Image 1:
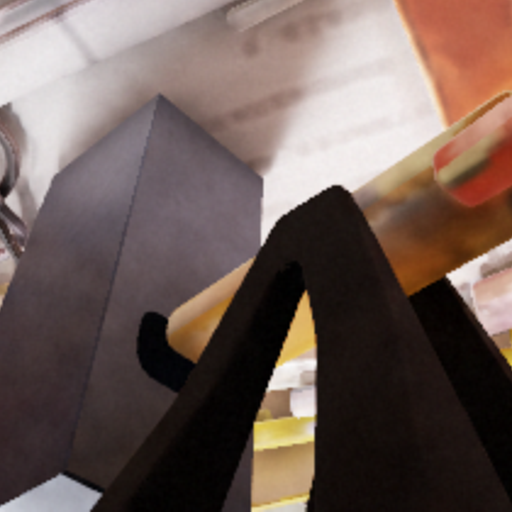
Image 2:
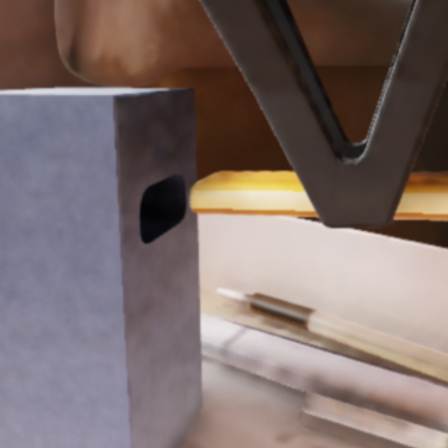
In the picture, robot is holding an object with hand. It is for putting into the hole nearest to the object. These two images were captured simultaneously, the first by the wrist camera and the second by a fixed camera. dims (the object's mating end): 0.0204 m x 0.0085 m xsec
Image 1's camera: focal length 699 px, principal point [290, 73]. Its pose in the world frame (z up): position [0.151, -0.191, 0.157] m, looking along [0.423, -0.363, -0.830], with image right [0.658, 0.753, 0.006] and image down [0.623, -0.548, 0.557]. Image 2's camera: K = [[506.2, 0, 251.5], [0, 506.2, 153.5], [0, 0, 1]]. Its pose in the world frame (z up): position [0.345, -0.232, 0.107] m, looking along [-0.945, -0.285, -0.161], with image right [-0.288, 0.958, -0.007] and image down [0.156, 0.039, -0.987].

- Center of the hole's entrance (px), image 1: [186, 363]
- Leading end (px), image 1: [201, 354]
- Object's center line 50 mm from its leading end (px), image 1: [407, 229]
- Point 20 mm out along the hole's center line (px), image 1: [260, 321]
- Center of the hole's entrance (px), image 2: [165, 206]
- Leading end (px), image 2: [200, 191]
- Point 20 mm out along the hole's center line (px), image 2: [240, 211]
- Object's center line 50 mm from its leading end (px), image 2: [405, 193]
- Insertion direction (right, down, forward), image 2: [-0.96, -0.04, 0.28]
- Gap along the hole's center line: 8.2 mm
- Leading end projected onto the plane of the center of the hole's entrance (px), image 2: [170, 189]
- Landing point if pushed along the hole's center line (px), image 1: [171, 371]
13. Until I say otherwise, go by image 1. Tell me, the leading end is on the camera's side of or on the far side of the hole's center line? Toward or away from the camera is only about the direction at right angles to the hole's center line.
Camera's side
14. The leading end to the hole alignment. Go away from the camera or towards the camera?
Away
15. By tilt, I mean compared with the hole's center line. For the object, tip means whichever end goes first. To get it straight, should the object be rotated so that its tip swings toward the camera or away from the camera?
Toward the camera
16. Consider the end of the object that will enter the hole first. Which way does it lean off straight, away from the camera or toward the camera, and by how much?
Away from the camera, 4°
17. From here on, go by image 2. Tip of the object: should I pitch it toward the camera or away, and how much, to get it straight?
Away, 3°
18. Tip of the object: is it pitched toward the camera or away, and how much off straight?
Toward, 3°
